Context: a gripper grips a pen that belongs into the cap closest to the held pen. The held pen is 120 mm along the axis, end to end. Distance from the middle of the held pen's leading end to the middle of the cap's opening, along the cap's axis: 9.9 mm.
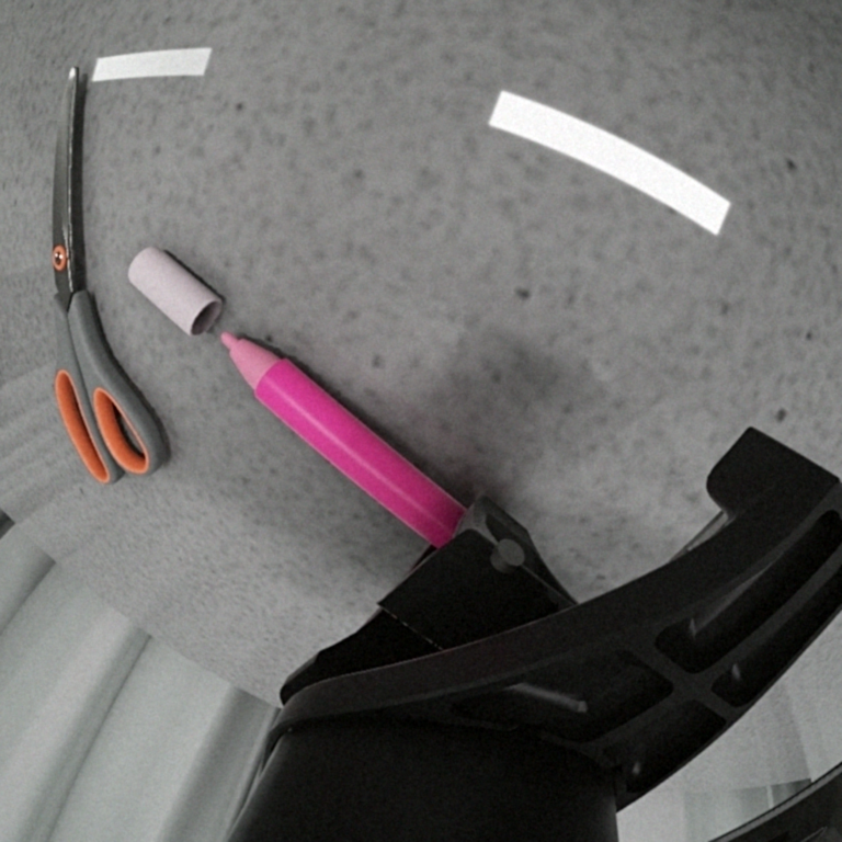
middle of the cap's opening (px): [206, 318]
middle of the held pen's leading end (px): [223, 335]
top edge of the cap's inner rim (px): [219, 301]
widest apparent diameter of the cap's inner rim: 42 px
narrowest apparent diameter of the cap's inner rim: 16 px
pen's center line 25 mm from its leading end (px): [276, 382]
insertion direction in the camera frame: [-0.77, -0.62, -0.13]
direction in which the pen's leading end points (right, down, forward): [-0.77, -0.64, -0.05]
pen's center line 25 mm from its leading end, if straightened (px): [278, 380]
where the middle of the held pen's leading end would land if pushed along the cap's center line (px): [203, 317]

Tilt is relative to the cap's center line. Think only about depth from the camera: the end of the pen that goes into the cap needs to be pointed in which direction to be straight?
Toward the camera

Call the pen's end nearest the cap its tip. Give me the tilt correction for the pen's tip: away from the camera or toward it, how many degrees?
Toward the camera, 4°
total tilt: 5°
